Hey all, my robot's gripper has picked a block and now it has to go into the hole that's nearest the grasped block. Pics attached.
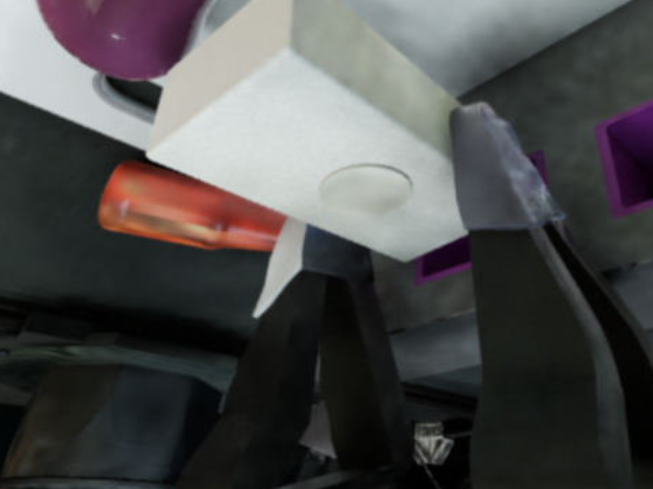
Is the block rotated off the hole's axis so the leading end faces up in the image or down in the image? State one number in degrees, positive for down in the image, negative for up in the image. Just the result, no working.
-1
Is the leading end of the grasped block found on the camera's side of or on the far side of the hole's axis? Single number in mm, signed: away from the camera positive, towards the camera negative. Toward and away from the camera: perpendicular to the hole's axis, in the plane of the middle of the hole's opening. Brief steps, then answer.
Leading end at [455, 203], hole at [477, 218]
Gap along the axis ≈ 11.6 mm
Pushed straight in, it lands at [481, 219]
Its miss has a component of 3.7 px towards the camera
Scale that way ≈ 2.41 px/mm
Offset = 3.7 / 2.41 = 1.5 mm
Final answer: -1.5
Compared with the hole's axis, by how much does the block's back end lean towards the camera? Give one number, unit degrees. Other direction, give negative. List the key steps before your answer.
If it were straight, the block would be seen about 49° from end-on
It's seen about 42° from end-on
Its back end leans 49 - 42 = 7° towards the camera, so its leading end points away from the camera
Final answer: 7
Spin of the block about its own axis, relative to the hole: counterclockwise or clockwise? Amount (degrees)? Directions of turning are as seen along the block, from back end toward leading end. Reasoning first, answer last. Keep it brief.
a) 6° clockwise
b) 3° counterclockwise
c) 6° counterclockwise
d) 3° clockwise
Across its leading end, its midline runs from [402, 229] to [515, 174]
Matched to the hole, that would run from [401, 223] to [516, 180]
So it's rolled about 6° counterclockwise
Final answer: c
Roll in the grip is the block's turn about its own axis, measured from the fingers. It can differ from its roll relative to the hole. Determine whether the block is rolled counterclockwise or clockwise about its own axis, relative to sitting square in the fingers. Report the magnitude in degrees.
counterclockwise, 6°
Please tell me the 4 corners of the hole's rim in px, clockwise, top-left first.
[425, 204], [534, 157], [543, 236], [421, 278]
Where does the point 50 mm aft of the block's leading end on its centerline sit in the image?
[314, 119]
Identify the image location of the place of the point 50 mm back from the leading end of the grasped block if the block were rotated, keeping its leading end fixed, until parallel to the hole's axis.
[306, 106]
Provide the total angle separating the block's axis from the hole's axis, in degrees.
7°
